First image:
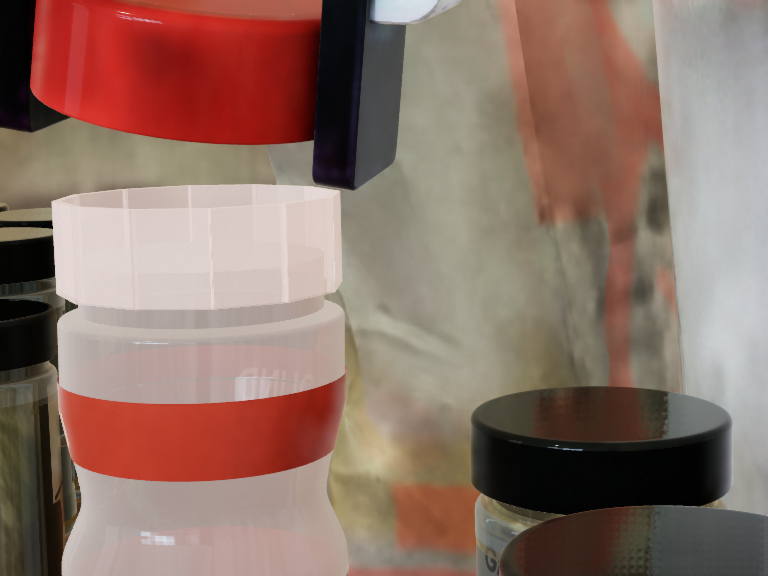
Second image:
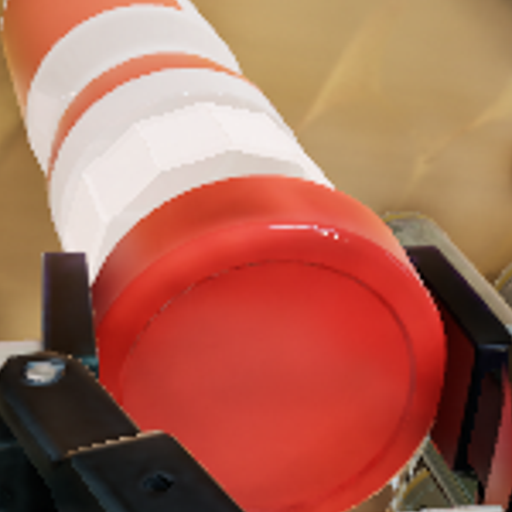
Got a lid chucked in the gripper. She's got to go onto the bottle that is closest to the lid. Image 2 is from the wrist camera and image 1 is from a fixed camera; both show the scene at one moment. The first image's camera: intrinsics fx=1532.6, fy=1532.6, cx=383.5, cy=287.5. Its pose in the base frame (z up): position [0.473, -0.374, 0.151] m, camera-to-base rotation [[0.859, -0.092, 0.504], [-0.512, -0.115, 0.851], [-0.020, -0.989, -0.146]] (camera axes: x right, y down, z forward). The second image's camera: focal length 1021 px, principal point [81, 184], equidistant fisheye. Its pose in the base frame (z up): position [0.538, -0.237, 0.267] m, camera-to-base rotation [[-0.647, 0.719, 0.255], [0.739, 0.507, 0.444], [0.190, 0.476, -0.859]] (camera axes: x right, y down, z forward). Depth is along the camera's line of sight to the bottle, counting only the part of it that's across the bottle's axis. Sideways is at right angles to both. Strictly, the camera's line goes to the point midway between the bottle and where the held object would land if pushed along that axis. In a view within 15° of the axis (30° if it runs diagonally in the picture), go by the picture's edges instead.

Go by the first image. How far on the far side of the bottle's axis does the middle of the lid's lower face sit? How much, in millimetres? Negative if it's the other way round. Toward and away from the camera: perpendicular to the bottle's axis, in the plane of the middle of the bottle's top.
2.0

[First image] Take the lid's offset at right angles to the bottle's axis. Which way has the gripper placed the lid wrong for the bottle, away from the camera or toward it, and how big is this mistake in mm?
Away from the camera, 2.0 mm.

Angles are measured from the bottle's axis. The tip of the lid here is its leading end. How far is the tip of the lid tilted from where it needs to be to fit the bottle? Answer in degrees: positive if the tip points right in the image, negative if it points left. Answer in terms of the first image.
-7°

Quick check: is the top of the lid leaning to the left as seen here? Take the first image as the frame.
No.

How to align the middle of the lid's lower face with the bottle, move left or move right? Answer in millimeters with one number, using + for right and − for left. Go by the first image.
-0.2

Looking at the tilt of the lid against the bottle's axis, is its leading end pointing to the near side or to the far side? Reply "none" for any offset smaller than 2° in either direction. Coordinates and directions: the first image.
far side

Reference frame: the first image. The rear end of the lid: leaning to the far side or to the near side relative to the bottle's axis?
near side
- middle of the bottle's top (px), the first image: [198, 196]
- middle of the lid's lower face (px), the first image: [195, 99]
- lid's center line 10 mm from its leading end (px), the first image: [200, 41]
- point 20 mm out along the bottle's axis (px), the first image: [193, 76]
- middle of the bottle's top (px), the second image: [219, 269]
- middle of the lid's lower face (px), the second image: [252, 333]
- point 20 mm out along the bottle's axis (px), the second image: [257, 339]
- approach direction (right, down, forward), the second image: [-0.19, -0.48, 0.86]
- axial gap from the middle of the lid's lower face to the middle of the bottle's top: 16.2 mm
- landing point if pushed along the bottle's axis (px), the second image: [222, 278]
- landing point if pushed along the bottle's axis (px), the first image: [199, 195]

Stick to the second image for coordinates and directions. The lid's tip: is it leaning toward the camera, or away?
away
